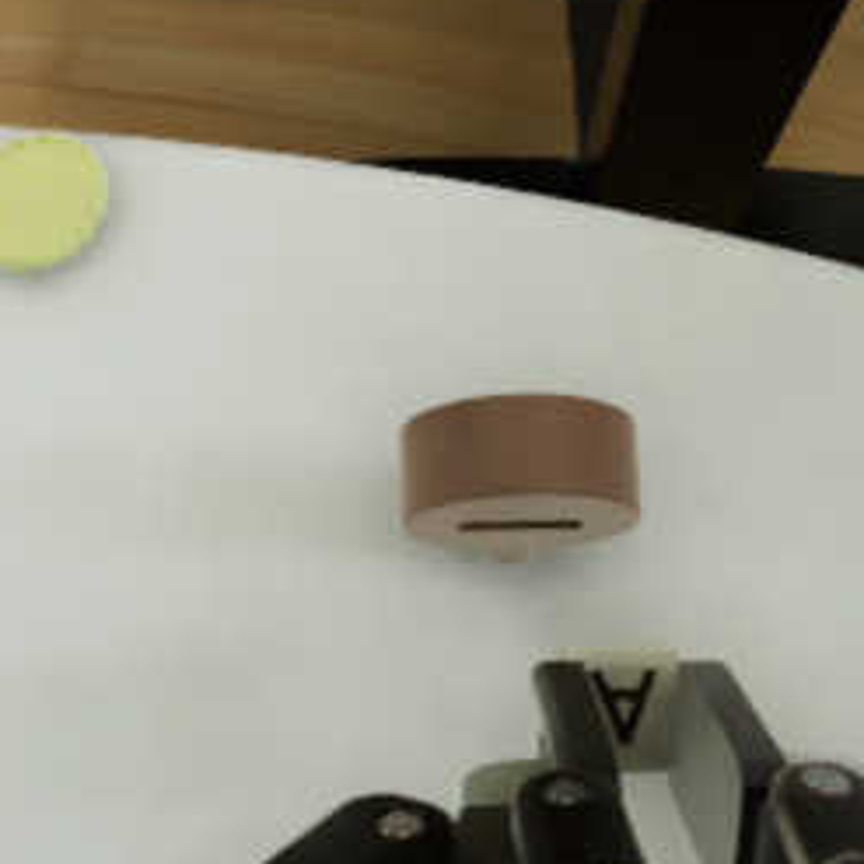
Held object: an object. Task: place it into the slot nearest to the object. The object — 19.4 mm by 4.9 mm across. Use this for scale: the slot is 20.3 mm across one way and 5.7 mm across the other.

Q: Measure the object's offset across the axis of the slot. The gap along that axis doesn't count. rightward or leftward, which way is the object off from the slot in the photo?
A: rightward
